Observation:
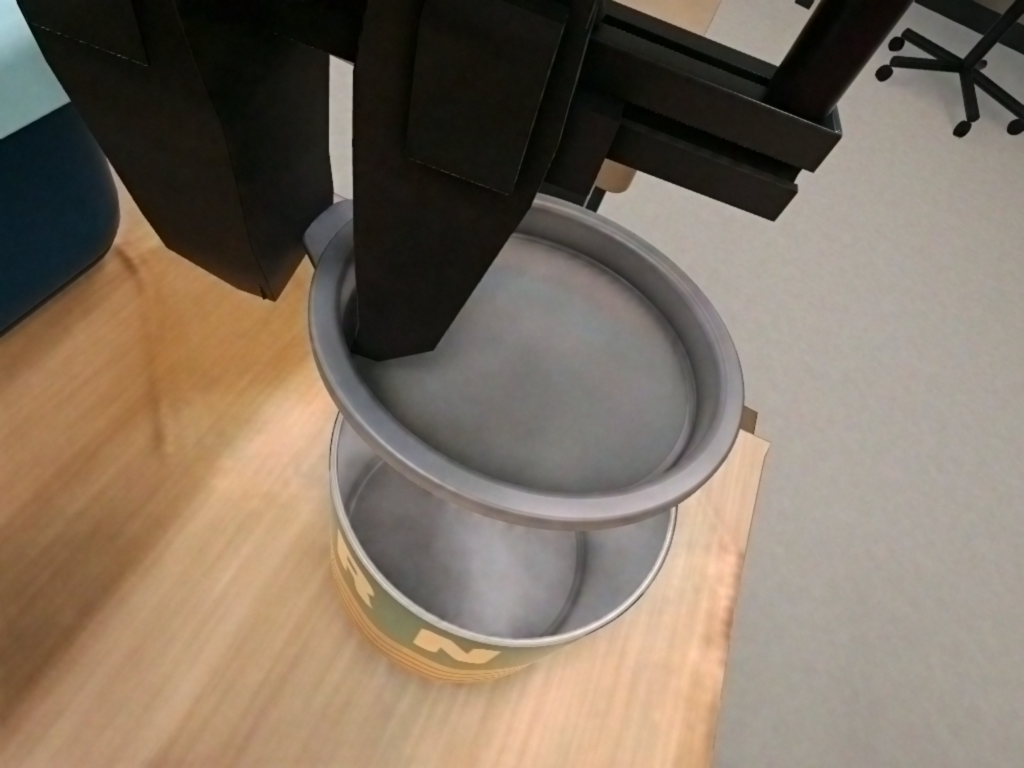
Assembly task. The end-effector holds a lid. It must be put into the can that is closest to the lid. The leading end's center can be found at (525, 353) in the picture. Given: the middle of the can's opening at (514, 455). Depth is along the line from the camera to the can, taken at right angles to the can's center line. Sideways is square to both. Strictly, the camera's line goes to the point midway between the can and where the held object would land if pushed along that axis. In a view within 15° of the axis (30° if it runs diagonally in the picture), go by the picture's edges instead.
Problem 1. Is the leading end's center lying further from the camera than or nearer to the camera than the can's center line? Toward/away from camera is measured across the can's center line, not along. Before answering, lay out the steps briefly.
Leading end at (525, 353), can at (514, 455)
Gap along the axis ≈ 19.4 mm
Pushed straight in, it lands at (498, 412)
Its miss has a component of 30.8 px further from the camera
Scale that way ≈ 4.64 px/mm
Offset = 30.8 / 4.64 = 6.6 mm
Answer: Further

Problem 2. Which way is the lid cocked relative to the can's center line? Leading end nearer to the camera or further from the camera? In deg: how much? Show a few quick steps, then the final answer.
Leading end at (525, 353)
10 mm back along its center line: (544, 310)
If it were straight, that would be at (543, 315)
The difference has a component of 5.2 px further from the camera
At about 4.96 px/mm, that's 5.2 / 4.96 = 1.0 mm
Its top leans asin(1.0 / 10) = 6° that way, so its leading end points nearer to the camera
Answer: Nearer, 6°

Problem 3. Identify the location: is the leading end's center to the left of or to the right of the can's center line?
Left

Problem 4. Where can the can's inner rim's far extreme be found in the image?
(571, 340)

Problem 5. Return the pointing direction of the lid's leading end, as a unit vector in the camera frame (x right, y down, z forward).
[-0.26, 0.61, 0.75]

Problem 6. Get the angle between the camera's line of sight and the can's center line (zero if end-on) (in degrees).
30°
